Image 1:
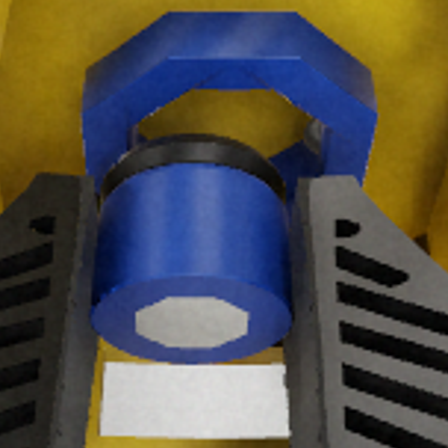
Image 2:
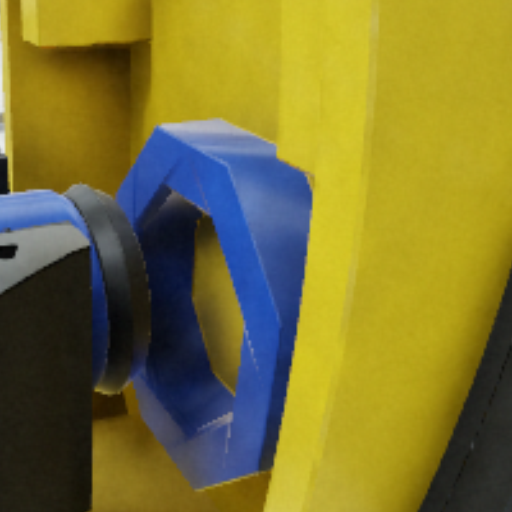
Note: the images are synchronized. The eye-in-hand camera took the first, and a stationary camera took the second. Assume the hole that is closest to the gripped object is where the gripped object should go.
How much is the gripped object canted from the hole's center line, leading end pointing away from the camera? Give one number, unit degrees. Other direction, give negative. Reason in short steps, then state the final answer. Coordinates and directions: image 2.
Leading end at (115,285)
10 mm back along its center line: (22,302)
If it were straight, that would be at (22,299)
The difference has a component of 0.5 px away from the camera
At about 2.37 px/mm, that's 0.5 / 2.37 = 0.2 mm
Its rear end leans asin(0.2 / 10) = 1° that way, so its leading end points toward the camera
=> -1
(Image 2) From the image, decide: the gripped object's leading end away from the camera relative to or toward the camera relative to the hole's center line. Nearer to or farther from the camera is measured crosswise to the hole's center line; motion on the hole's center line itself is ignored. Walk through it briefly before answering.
Image 2: leading end at (115,285), hole at (178,313)
Image 1: leading end at (193,180), hole at (227,156)
Let g be the gap along the axis, d the offset away from image 2's camera, and s the offset downward in image 2
s ≈ -4.0 mm
In image 2 it looks 6.0 mm out along the axis: 0.91 g + 0.42 d + 0.01 s = 6.0
In image 1 it looks -4.1 mm across the axis (right is positive): -0.9 d + 0.43 s = -4.1
Solving: g = 5.4 mm, d = 2.6 mm
=> away
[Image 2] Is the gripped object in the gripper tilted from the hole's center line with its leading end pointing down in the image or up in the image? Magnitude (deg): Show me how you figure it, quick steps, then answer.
Leading end at (115,285)
10 mm back along its center line: (22,302)
If it were straight, that would be at (22,299)
The difference has a component of 2.2 px down in the image
At about 9.88 px/mm, that's 2.2 / 9.88 = 0.2 mm
Its rear end leans asin(0.2 / 10) = 1° that way, so its leading end points up in the image
=> up, 1°
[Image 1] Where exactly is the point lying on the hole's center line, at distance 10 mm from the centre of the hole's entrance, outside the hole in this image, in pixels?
(228,222)
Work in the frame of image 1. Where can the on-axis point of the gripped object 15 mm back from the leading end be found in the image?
(192,288)
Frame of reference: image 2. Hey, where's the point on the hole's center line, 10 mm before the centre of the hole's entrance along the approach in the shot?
(87,330)
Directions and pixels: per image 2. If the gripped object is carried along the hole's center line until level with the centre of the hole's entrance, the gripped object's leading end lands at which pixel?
(162,277)
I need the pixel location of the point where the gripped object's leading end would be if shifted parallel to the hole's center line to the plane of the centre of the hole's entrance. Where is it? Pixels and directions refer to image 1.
(193,145)
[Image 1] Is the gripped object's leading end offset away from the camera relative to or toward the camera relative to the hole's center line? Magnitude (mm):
toward, 2.4 mm
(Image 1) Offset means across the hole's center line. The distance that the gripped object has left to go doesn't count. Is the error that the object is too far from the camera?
No
